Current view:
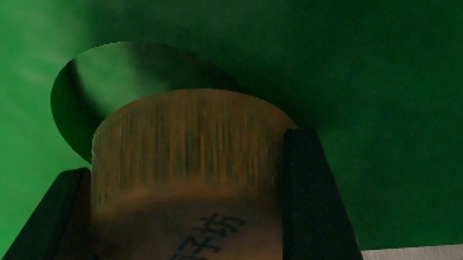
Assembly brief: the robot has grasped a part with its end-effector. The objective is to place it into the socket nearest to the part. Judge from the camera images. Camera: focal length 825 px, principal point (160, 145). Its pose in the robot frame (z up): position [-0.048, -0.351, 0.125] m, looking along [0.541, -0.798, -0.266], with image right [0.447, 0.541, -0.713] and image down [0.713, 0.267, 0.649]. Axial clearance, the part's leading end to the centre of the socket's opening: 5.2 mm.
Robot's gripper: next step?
Tilt the part's back end 12.0° to the left and 8.4° toward the viewer, pivoting on its leading end. Shift the part 7.1 mm to the left and 2.8 mm away from the viewer. Then guide it straight in.
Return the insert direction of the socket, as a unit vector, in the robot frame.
[-0.09, -0.61, -0.79]
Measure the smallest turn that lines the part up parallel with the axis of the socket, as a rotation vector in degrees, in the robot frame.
[5, -11, 8]
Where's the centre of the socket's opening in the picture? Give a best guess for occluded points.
(153, 122)
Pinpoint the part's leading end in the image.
(196, 147)
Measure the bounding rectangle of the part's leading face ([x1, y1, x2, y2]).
[92, 87, 300, 196]
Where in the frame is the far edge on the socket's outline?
(139, 186)
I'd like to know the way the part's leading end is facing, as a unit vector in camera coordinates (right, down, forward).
[0.00, -0.85, 0.52]
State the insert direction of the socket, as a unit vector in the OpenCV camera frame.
[0.19, -0.74, 0.65]
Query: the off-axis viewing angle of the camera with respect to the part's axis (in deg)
58.6
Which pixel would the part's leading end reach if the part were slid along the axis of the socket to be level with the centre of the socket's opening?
(201, 121)
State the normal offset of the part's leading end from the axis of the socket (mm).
7.6
